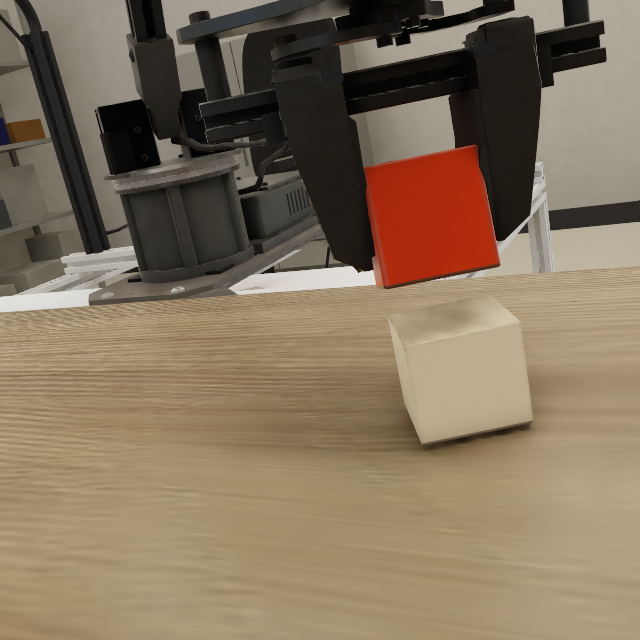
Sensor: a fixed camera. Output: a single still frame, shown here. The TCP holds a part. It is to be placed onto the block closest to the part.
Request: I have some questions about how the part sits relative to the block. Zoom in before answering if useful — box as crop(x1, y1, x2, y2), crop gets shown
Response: crop(330, 140, 580, 390)
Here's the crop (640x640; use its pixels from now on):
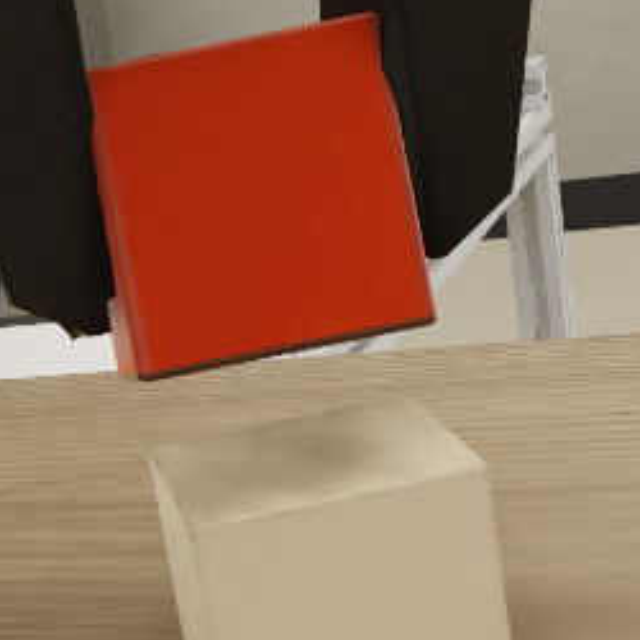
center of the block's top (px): [305, 453]
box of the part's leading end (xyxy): [119, 323, 442, 384]
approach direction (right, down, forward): [0.20, 0.94, 0.28]
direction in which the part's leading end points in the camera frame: [0.20, 0.98, 0.04]
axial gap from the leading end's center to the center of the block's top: 11.3 mm
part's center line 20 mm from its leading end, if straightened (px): [238, 166]
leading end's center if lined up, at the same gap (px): [290, 351]
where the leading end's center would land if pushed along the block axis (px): [284, 457]
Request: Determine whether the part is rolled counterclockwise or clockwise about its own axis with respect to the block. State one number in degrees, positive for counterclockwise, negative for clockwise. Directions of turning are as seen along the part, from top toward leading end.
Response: -1
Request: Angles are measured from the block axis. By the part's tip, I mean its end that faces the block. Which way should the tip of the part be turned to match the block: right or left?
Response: Left
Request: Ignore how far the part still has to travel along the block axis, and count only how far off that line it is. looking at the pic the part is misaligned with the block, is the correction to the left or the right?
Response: to the right
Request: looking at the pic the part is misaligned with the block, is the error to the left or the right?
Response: to the left
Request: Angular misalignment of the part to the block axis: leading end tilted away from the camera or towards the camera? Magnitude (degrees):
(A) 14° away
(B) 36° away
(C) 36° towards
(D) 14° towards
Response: D
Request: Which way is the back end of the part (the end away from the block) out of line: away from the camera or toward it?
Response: Away from the camera
